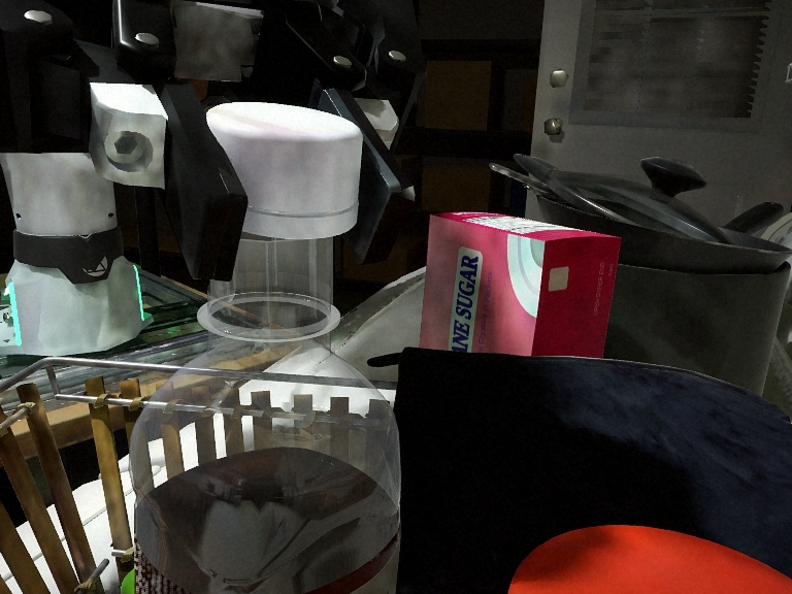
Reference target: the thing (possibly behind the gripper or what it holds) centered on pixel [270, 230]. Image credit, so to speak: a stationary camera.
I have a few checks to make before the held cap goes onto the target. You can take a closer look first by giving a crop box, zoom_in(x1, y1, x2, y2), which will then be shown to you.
zoom_in(90, 50, 360, 320)
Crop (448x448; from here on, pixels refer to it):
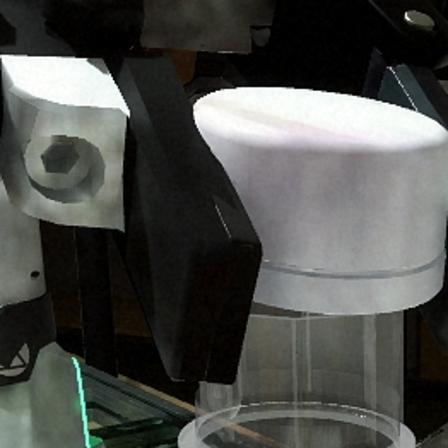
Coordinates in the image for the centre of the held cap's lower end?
x=317, y=268
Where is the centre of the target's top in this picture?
x=299, y=299
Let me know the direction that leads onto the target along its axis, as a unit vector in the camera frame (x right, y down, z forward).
[-0.03, 0.96, 0.28]
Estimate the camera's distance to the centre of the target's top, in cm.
14.0 cm
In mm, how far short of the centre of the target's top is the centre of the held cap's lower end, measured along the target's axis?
4.5 mm
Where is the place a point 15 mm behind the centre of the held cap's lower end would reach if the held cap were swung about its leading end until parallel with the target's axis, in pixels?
x=315, y=147
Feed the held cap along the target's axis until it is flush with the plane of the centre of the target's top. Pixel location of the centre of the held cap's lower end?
x=318, y=303
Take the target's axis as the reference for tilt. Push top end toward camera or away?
away
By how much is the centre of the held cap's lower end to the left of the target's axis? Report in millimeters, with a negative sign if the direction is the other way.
-2.3
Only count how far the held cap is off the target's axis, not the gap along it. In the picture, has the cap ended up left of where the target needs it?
No
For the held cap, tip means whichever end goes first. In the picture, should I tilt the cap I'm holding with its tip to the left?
No
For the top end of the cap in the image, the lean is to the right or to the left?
right
